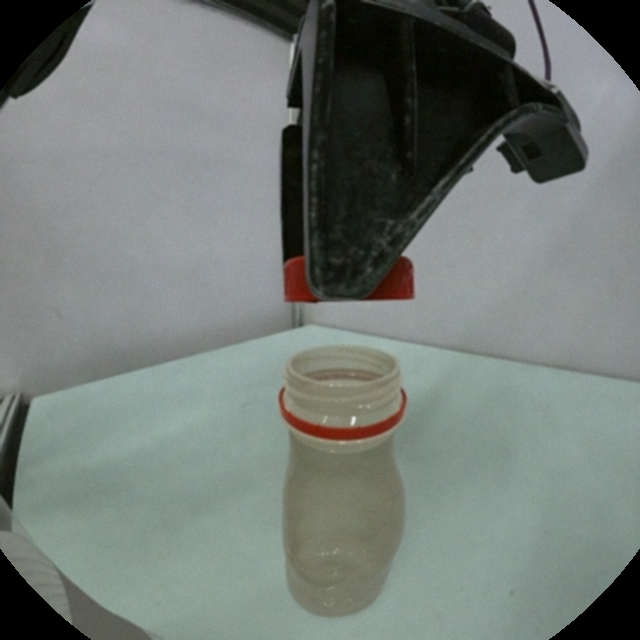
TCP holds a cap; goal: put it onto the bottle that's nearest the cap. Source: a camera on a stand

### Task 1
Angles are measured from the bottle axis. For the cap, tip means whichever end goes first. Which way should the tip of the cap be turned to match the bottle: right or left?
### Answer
Left
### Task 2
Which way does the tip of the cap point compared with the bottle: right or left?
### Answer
Right
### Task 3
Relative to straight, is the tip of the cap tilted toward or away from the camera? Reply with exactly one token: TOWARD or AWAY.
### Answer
TOWARD
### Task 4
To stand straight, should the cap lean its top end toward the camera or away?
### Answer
toward
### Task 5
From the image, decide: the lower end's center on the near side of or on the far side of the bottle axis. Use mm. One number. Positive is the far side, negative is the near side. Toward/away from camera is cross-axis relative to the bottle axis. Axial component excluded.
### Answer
6
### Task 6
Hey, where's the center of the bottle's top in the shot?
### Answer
x=343, y=360
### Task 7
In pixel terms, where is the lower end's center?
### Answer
x=349, y=299
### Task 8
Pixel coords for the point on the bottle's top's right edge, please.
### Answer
x=400, y=361
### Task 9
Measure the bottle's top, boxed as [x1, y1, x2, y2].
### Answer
[286, 344, 400, 385]
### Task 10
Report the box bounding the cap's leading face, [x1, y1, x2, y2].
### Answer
[283, 298, 415, 302]
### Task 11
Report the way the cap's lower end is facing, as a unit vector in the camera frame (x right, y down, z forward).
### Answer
[0.03, 1.00, 0.09]
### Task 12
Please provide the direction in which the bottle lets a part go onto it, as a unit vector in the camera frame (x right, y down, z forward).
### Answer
[0.01, 0.98, 0.21]
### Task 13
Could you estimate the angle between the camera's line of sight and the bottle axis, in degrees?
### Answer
69°
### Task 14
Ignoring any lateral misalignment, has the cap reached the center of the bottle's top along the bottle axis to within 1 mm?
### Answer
no
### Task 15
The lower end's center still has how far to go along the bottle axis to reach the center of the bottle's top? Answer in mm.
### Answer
17 mm
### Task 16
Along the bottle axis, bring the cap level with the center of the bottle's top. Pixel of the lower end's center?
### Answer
x=348, y=354
